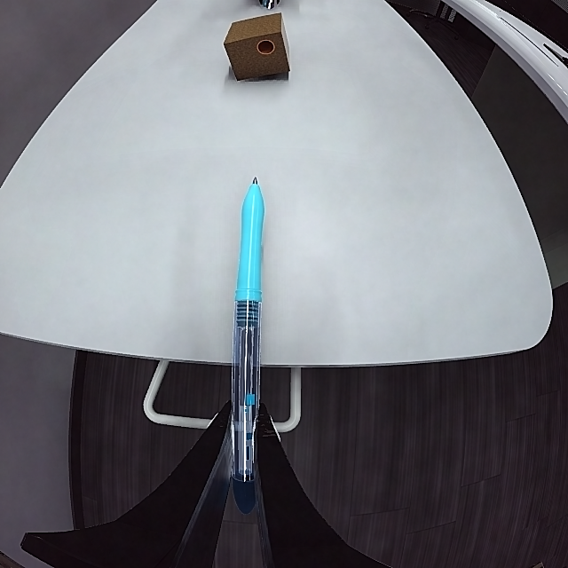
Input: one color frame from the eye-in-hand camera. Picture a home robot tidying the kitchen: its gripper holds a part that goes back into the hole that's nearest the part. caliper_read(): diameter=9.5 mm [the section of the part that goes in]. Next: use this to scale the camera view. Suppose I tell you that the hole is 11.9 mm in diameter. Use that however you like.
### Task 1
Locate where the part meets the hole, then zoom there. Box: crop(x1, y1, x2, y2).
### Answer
crop(140, 0, 440, 300)
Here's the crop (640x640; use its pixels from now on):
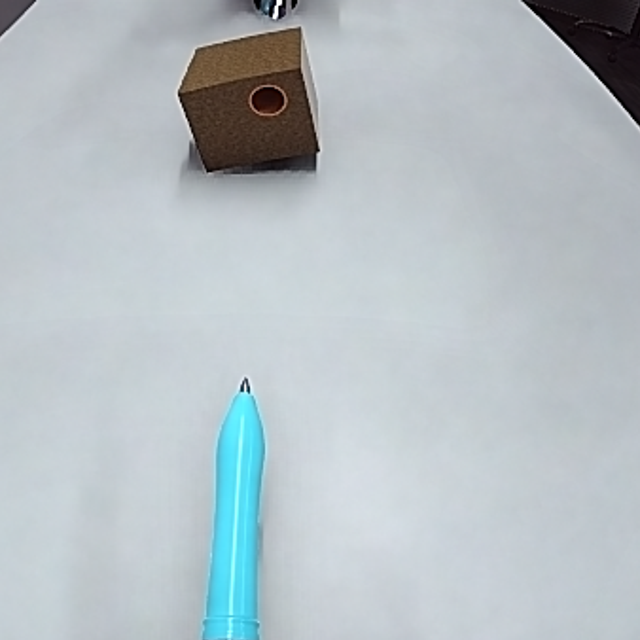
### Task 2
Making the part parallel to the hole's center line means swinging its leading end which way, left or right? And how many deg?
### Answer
Left, 1°
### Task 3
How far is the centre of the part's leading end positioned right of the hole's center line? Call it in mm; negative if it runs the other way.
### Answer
1
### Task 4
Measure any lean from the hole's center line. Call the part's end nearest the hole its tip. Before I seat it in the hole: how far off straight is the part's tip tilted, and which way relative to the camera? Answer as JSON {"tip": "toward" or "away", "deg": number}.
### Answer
{"tip": "toward", "deg": 8}
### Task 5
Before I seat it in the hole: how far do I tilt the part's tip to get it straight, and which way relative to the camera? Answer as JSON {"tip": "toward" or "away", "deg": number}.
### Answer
{"tip": "away", "deg": 8}
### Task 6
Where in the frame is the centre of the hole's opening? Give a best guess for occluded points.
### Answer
[268, 100]
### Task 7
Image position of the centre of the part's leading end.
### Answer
[245, 377]
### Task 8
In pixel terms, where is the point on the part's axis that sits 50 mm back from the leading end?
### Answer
[231, 617]
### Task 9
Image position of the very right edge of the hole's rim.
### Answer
[284, 101]
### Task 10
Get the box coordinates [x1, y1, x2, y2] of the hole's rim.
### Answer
[251, 86, 284, 114]
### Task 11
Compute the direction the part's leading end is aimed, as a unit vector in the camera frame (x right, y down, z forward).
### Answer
[0.02, -0.98, 0.21]
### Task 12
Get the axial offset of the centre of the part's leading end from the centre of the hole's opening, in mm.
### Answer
143 mm
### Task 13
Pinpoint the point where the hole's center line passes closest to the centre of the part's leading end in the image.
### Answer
[243, 377]
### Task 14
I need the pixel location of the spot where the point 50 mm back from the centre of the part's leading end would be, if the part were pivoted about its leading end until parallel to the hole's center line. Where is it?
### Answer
[234, 606]
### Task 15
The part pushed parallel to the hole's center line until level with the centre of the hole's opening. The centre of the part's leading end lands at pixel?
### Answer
[269, 100]
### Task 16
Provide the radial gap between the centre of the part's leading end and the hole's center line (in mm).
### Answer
1 mm
